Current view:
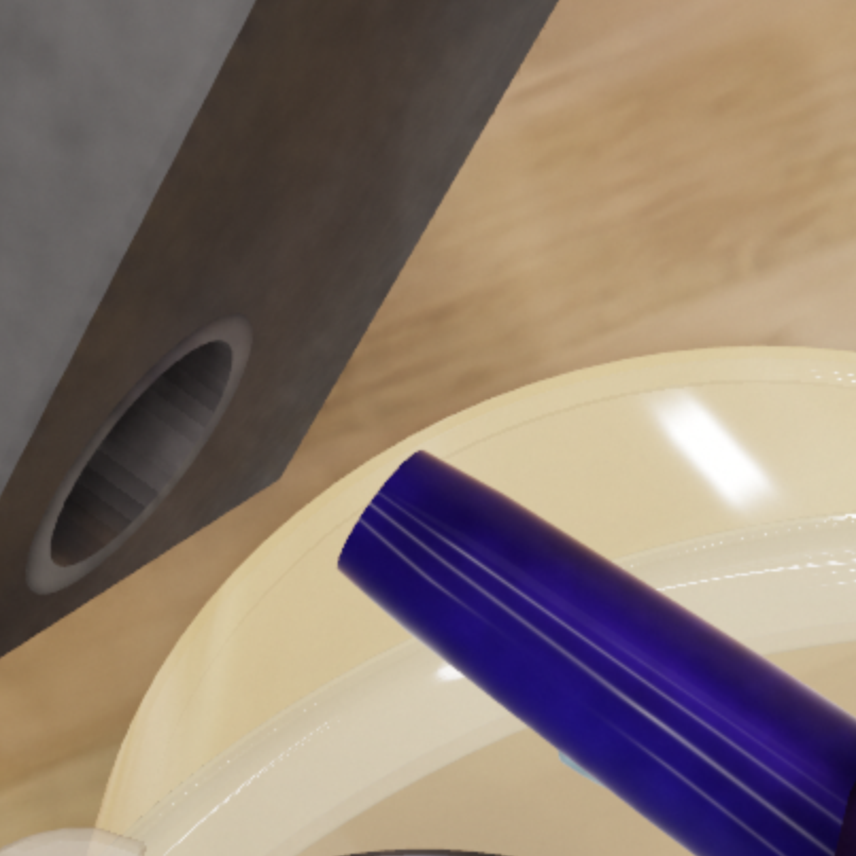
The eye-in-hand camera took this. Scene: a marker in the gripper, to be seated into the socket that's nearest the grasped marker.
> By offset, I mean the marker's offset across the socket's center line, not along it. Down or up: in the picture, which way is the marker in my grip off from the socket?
up

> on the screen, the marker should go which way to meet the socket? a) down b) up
a

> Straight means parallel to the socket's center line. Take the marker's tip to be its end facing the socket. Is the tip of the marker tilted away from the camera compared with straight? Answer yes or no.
yes

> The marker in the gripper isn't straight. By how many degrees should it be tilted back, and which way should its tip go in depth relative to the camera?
3°, tip toward the camera

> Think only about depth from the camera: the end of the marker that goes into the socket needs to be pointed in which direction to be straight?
Toward the camera

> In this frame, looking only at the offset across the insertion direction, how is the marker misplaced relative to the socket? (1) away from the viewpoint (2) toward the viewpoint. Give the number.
1
